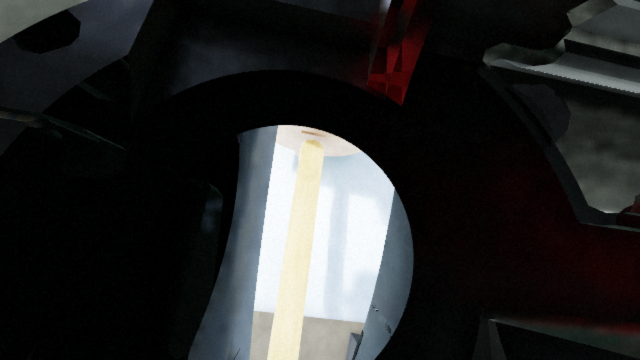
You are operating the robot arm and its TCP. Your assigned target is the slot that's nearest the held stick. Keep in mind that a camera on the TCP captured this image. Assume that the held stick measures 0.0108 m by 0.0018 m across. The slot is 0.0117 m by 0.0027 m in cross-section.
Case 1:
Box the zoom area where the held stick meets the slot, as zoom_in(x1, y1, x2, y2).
zoom_in(260, 110, 370, 220)
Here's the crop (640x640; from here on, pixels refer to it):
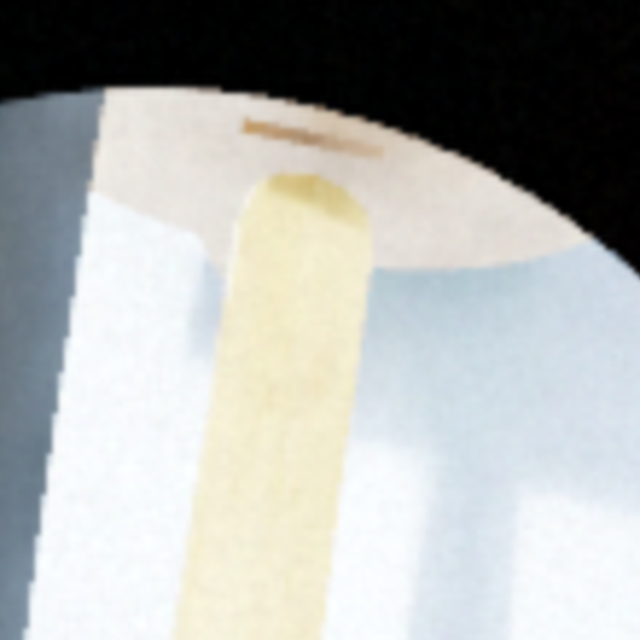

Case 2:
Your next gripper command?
Twist the held stick 12.8° anticlockwise, as seen from its back end. Then push it straight in.

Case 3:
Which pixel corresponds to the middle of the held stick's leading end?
[312, 178]

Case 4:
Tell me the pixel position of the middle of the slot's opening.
[314, 139]

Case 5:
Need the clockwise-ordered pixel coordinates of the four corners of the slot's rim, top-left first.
[242, 117], [388, 147], [382, 161], [240, 132]

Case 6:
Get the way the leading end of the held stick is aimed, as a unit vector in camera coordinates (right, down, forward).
[0.12, -0.95, 0.27]

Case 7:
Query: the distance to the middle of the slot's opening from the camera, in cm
10.4 cm

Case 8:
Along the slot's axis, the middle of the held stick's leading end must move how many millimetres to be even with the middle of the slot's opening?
3.3 mm

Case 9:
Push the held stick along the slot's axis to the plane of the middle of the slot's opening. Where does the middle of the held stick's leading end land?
[319, 141]

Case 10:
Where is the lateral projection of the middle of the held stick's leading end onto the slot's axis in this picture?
[307, 177]
